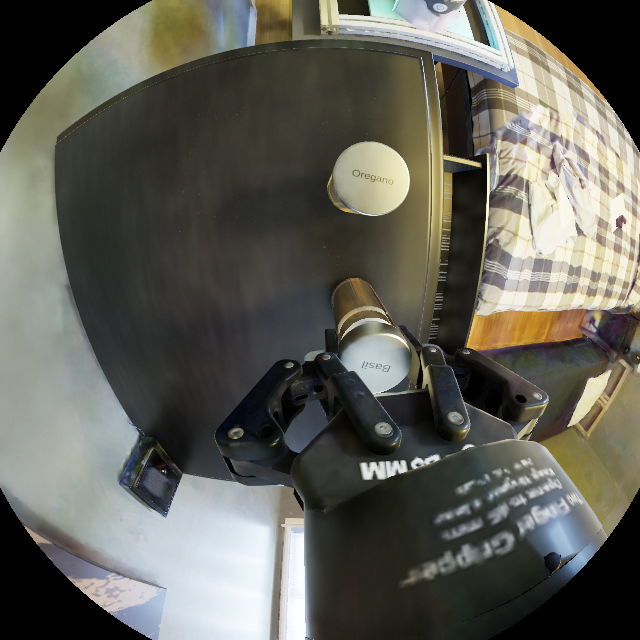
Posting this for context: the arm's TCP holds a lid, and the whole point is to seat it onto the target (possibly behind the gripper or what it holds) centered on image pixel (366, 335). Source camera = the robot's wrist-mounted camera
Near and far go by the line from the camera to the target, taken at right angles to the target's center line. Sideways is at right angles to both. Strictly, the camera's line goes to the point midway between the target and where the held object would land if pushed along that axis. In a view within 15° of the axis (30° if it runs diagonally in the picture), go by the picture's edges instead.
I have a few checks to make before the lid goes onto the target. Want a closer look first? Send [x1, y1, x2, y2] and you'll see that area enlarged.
[300, 270, 460, 430]
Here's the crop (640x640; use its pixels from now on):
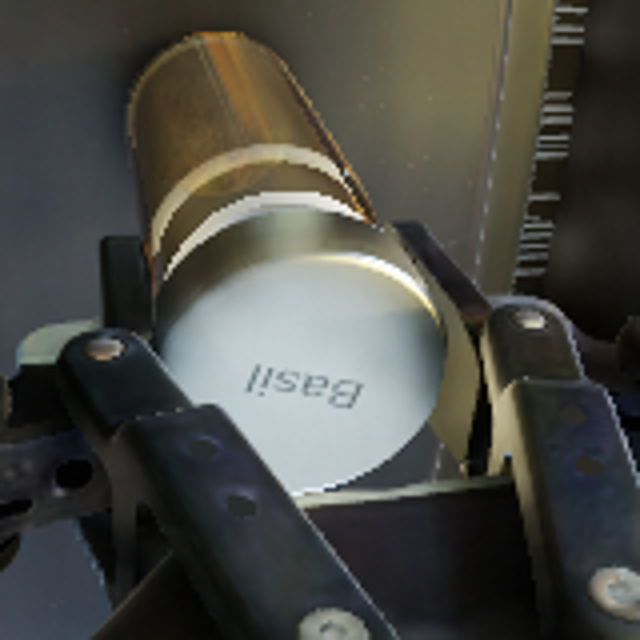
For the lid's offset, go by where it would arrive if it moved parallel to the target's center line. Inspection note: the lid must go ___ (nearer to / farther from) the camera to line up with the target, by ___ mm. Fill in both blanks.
Farther from, 4.0 mm
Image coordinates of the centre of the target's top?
(265, 261)
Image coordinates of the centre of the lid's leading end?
(287, 333)
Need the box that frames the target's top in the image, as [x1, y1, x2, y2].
[147, 151, 378, 358]
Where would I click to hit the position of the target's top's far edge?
(296, 351)
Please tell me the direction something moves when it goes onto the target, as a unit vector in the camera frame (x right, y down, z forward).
[-0.01, -0.43, 0.90]
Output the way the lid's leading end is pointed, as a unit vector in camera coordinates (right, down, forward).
[-0.01, -0.45, 0.89]
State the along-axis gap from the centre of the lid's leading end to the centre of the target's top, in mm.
28.9
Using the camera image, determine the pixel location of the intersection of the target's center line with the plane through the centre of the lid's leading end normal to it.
(297, 351)
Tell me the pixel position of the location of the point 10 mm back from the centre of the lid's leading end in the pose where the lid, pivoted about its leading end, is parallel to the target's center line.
(299, 370)
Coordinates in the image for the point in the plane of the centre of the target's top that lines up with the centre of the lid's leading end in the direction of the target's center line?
(256, 244)
